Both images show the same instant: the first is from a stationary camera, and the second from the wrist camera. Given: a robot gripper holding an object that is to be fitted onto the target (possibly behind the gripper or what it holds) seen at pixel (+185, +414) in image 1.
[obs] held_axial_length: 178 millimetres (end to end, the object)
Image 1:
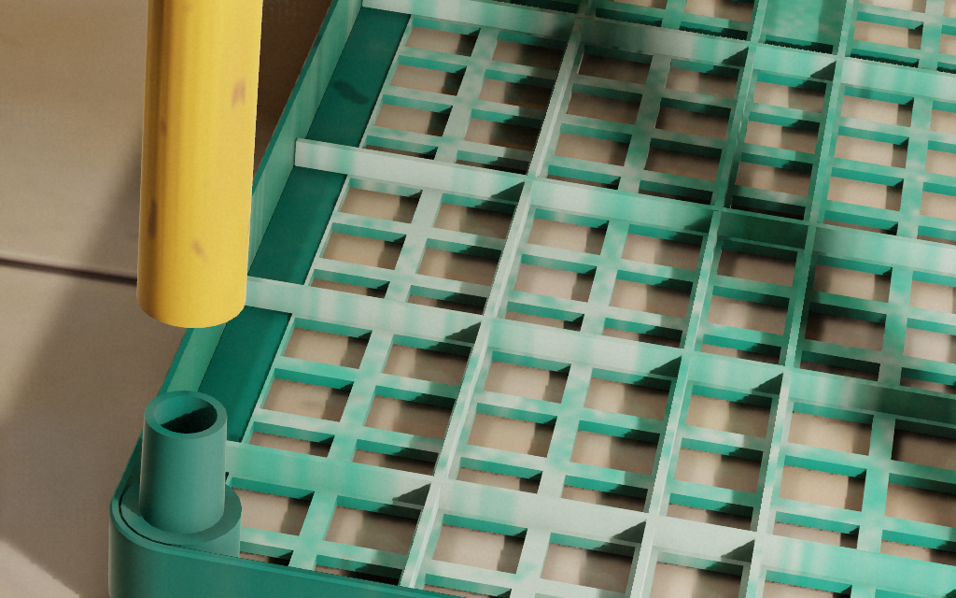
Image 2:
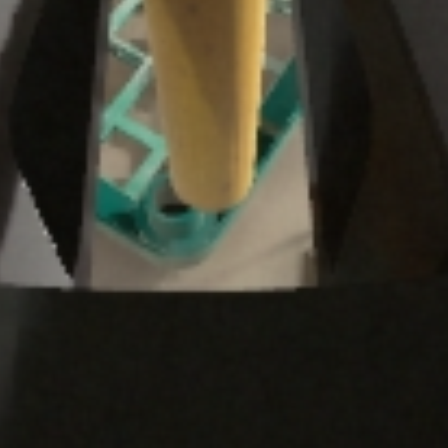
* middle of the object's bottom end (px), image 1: (191, 297)
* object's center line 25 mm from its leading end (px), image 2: (210, 145)
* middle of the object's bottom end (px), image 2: (211, 175)
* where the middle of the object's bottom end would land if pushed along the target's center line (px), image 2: (211, 208)
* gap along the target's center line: 33.7 mm
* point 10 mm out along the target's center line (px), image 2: (173, 187)
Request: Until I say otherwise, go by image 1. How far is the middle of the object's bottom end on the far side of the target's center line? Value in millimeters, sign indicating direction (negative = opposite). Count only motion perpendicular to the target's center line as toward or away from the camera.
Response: -10.6
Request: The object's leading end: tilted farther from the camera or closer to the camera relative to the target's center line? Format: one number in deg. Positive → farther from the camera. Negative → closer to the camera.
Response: -1
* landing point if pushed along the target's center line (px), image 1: (184, 448)
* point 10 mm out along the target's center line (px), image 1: (187, 371)
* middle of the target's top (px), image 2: (174, 196)
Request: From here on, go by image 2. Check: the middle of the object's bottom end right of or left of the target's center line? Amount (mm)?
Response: 9.9 mm right
